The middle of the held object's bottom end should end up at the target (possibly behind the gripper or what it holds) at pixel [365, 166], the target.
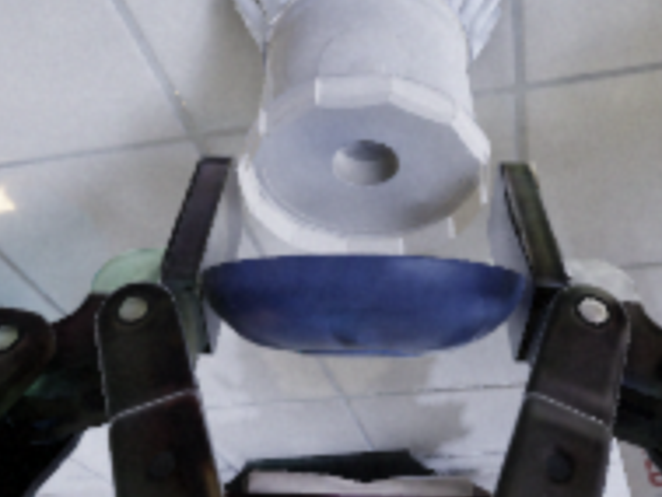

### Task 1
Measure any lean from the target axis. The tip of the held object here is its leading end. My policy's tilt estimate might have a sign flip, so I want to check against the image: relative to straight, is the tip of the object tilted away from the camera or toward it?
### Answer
The tip is tilted toward the camera.
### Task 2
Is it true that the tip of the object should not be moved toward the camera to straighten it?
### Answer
Yes
